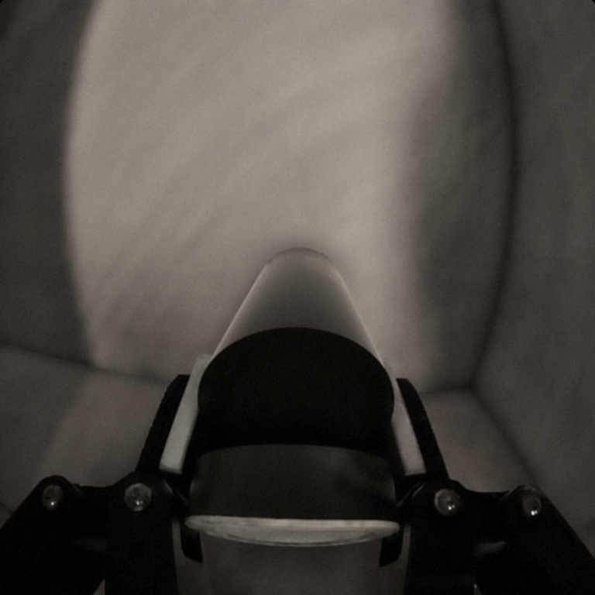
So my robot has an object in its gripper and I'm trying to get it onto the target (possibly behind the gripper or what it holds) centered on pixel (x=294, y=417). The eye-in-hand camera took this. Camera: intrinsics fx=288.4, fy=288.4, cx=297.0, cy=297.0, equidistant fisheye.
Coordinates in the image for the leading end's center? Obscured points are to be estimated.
(292, 481)

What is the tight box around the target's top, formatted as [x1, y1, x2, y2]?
[199, 327, 393, 475]

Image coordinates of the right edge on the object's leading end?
(387, 478)

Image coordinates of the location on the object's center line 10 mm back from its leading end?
(291, 526)

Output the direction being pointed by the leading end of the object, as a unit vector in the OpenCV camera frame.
[0.02, -0.59, 0.80]

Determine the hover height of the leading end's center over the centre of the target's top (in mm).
7

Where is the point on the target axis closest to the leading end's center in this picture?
(293, 443)

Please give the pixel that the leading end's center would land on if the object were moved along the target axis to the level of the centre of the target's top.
(293, 456)

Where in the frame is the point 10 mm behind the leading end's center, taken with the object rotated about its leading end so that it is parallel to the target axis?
(290, 521)

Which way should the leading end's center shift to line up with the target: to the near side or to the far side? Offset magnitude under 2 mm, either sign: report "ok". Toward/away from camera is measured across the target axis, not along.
Near side

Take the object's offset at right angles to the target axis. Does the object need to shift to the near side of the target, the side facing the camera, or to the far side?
near

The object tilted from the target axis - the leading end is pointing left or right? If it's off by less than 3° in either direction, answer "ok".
ok

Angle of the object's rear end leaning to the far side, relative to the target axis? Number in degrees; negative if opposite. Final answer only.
+18
